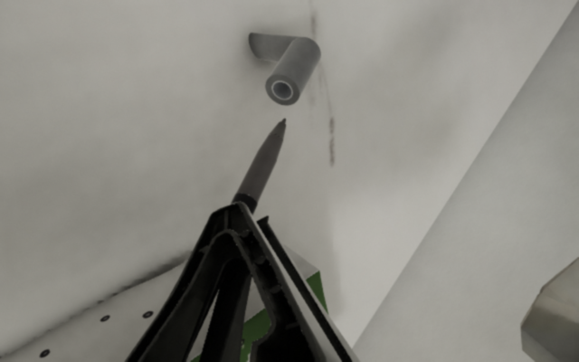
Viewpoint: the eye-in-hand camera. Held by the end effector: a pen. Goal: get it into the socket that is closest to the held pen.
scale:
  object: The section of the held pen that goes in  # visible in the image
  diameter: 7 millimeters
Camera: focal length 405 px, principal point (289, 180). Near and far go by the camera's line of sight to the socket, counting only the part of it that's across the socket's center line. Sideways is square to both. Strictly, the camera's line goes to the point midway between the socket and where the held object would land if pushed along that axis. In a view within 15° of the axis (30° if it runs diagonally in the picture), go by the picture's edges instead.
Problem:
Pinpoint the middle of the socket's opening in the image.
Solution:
(282, 90)

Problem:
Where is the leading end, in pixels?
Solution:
(285, 118)

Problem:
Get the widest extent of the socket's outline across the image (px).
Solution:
19 px

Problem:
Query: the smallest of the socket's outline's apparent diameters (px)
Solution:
15 px

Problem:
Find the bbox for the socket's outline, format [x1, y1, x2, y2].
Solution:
[273, 82, 291, 98]

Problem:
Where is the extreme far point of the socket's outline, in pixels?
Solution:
(278, 96)

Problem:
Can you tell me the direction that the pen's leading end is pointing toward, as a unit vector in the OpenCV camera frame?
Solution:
[0.35, -0.81, 0.48]

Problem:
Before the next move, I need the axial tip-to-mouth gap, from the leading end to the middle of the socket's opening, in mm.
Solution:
2.8 mm

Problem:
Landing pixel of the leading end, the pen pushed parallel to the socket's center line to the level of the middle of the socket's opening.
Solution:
(287, 114)

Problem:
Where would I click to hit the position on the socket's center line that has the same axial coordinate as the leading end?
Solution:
(279, 94)

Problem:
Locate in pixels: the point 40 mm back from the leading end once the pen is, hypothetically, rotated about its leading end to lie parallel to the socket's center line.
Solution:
(249, 183)

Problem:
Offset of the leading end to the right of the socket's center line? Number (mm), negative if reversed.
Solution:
7.0

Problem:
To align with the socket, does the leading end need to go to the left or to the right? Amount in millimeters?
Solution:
left, 7.0 mm

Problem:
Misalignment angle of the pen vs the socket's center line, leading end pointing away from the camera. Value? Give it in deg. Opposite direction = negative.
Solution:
-10

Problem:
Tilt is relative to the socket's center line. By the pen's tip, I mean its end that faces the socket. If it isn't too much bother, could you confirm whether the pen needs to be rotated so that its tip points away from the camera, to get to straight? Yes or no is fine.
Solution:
Yes

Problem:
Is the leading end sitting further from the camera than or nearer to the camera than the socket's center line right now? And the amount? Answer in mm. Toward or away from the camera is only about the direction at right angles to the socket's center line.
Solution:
further, 10.4 mm

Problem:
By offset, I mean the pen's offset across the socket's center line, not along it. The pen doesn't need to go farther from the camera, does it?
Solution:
No, it doesn't.
